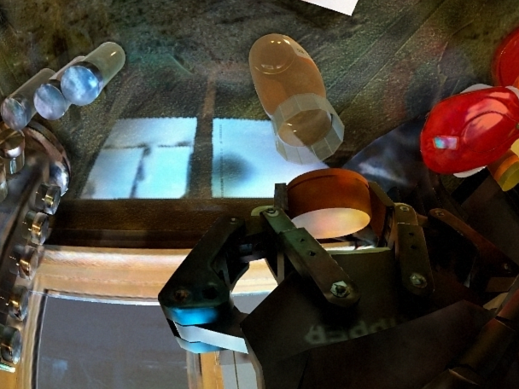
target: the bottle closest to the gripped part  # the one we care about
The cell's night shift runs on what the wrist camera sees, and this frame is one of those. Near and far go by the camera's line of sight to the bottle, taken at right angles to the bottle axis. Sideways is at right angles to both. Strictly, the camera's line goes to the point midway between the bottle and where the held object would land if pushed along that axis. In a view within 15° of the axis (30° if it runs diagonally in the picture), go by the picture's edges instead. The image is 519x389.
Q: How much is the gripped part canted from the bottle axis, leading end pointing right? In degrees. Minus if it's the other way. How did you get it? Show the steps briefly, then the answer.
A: Leading end at (326, 190)
20 mm back along its center line: (329, 219)
If it were straight, that would be at (335, 215)
The difference has a component of 7.6 px left
At about 1.67 px/mm, that's 7.6 / 1.67 = 4.6 mm
Its rear end leans asin(4.6 / 20) = 13° that way, so its leading end points right
Final answer: 13
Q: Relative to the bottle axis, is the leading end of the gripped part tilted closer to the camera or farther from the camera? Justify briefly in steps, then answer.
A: Leading end at (326, 190)
20 mm back along its center line: (329, 219)
If it were straight, that would be at (335, 215)
The difference has a component of 2.6 px farther from the camera
At about 0.9 px/mm, that's 2.6 / 0.9 = 2.9 mm
Its rear end leans asin(2.9 / 20) = 8° that way, so its leading end points closer to the camera
Final answer: closer
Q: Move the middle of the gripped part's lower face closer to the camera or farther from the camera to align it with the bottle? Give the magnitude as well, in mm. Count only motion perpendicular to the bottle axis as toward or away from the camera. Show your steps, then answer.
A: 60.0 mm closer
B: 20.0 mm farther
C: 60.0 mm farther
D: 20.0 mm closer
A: Leading end at (326, 190), bottle at (310, 138)
Gap along the axis ≈ 29.9 mm
Pushed straight on, it lands at (314, 160)
Its miss has a component of 21.6 px farther from the camera
Scale that way ≈ 1.08 px/mm
Offset = 21.6 / 1.08 = 20.0 mm
Final answer: D
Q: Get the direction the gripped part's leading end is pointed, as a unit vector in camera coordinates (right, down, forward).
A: [-0.01, -0.88, 0.47]
